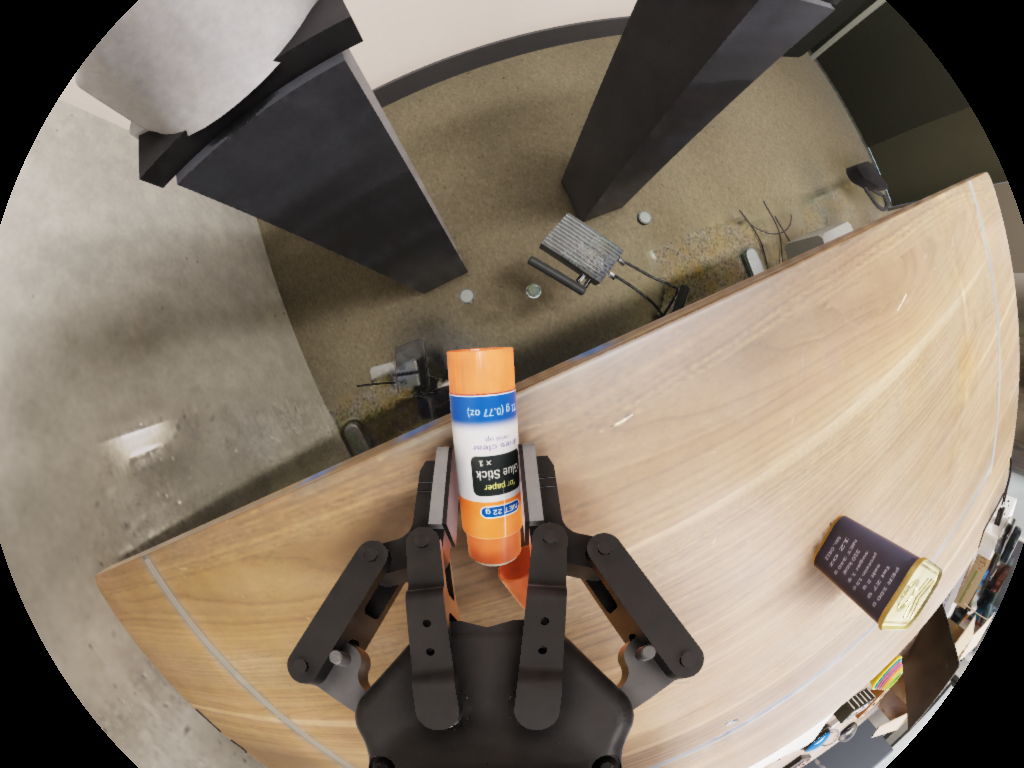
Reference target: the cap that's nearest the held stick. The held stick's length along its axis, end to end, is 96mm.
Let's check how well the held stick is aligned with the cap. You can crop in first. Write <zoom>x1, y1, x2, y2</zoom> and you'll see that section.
<zoom>280, 310, 610, 640</zoom>
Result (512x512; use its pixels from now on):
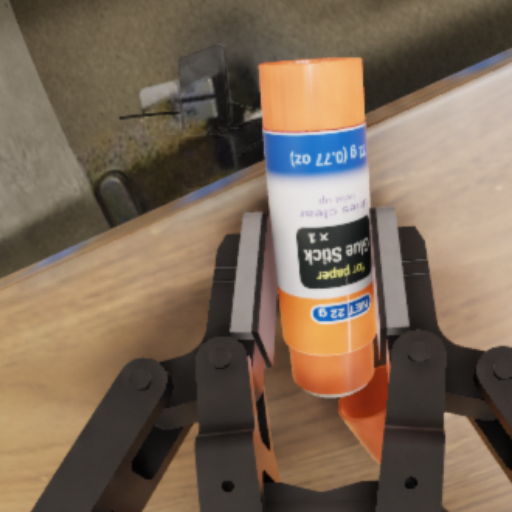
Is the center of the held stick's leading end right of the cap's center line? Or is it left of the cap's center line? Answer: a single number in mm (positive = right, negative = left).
-8.0
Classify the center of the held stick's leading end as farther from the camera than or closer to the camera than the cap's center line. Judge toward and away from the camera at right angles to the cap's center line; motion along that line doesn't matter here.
Closer
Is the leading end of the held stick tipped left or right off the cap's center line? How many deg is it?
24.6 degrees left
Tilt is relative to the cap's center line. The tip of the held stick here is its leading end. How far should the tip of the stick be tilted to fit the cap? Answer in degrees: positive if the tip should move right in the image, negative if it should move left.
+24.6°
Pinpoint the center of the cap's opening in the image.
(373, 391)
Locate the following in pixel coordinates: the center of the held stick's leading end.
(334, 378)
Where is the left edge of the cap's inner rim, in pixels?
(341, 412)
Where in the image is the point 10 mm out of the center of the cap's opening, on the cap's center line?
(359, 369)
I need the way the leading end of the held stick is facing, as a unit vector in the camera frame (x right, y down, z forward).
[0.05, 0.99, 0.13]
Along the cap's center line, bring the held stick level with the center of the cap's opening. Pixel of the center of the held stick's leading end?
(358, 411)
